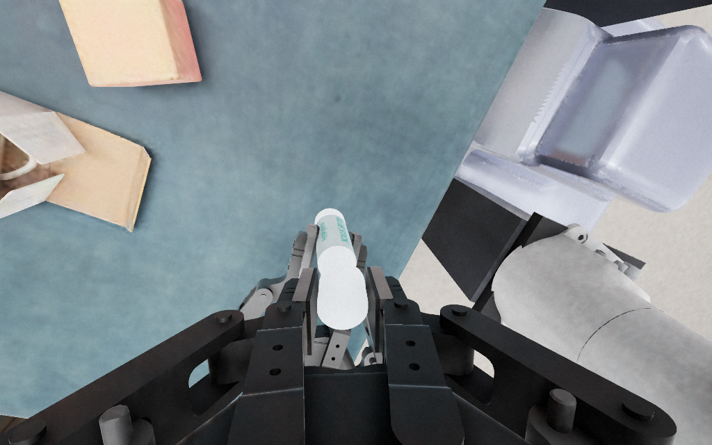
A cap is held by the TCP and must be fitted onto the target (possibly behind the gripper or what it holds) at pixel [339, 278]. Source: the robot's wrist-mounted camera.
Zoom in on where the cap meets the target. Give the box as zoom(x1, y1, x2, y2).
zoom(280, 220, 390, 330)
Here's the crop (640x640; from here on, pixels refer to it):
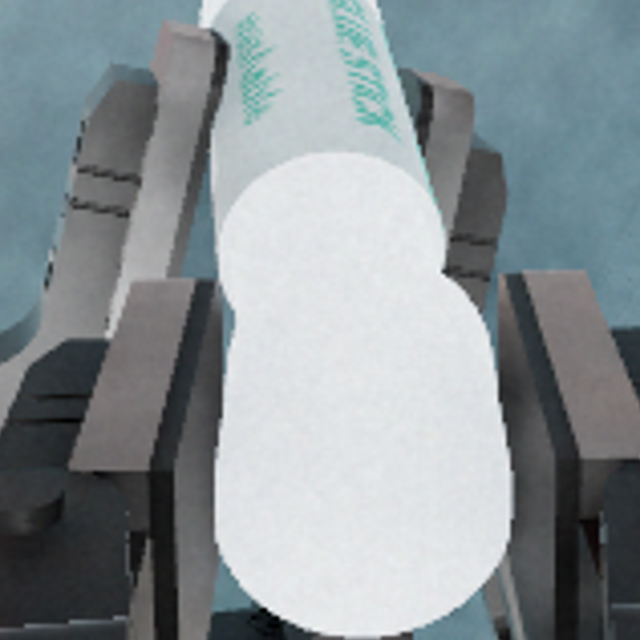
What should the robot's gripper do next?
Tilt the cap's tail end 4° right and 6° to the far side, pivoting on its leading end. Move the cap 1 mm left and 2 mm to the far side. Then push it straight on.
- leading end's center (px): (360, 369)
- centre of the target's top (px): (348, 341)
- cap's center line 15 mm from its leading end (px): (362, 453)
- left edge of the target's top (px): (239, 363)
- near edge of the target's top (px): (330, 247)
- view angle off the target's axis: 32°
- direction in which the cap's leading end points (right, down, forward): [-0.05, -0.28, 0.96]
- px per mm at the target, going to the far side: 9.2
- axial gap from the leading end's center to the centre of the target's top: 8 mm
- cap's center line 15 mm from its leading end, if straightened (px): (379, 468)
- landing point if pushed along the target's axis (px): (351, 324)
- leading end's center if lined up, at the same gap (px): (356, 387)
